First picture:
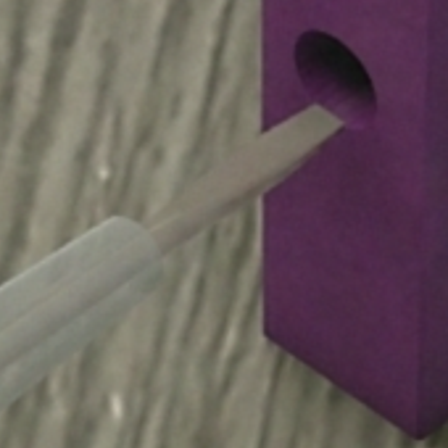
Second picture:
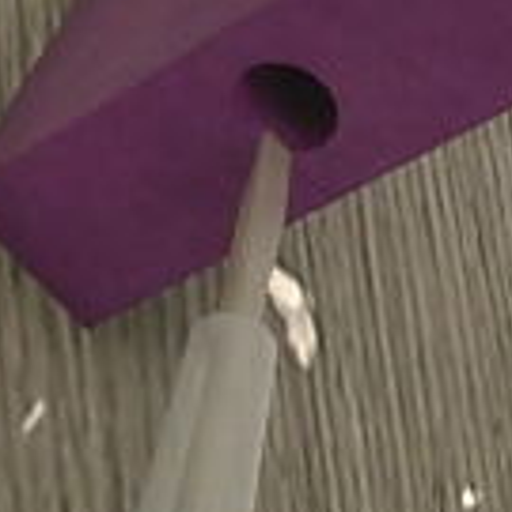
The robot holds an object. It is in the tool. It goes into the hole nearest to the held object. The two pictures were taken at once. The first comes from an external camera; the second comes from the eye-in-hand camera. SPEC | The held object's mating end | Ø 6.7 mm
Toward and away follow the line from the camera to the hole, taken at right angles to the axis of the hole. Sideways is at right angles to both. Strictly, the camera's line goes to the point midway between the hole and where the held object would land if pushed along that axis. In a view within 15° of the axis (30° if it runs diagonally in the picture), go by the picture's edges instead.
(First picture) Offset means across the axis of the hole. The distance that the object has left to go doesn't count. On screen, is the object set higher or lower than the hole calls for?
lower

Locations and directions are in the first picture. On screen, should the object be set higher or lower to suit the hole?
higher

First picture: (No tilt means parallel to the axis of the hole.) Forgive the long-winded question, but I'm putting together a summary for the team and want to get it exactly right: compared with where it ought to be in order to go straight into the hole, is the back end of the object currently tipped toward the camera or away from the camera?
Toward

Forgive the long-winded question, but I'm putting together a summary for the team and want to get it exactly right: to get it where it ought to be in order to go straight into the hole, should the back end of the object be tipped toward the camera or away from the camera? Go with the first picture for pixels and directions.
Away
